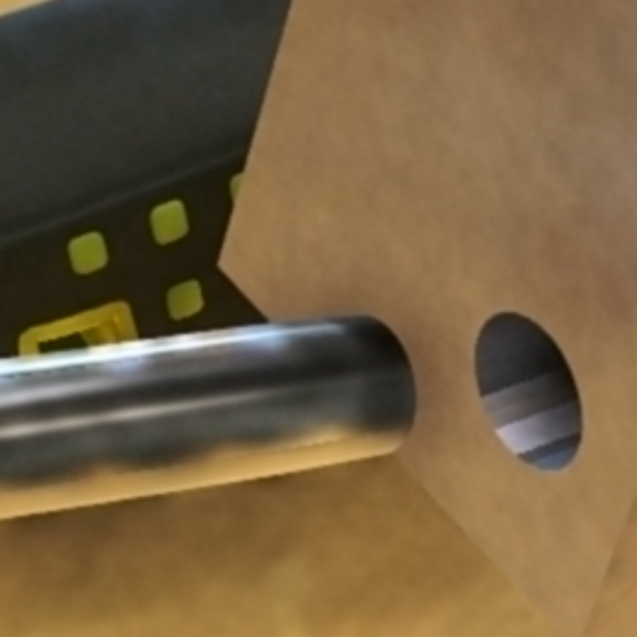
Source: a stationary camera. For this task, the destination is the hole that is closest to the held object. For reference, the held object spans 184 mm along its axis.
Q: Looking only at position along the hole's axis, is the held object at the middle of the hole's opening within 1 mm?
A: No
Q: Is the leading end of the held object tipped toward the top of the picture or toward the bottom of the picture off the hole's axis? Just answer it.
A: Down
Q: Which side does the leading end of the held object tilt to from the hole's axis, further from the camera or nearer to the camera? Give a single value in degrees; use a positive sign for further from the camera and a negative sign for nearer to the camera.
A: 5
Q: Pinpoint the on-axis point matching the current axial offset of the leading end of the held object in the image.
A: [408, 434]
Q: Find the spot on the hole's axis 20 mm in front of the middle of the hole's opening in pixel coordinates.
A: [247, 492]
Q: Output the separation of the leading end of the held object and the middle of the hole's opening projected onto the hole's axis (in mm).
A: 8.8 mm
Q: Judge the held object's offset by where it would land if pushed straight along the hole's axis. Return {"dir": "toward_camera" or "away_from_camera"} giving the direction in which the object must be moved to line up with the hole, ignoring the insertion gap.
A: {"dir": "toward_camera"}
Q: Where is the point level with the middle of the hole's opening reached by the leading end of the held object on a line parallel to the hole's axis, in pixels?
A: [490, 342]
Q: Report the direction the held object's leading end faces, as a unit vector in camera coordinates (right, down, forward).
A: [0.77, -0.12, 0.62]
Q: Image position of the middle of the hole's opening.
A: [528, 391]
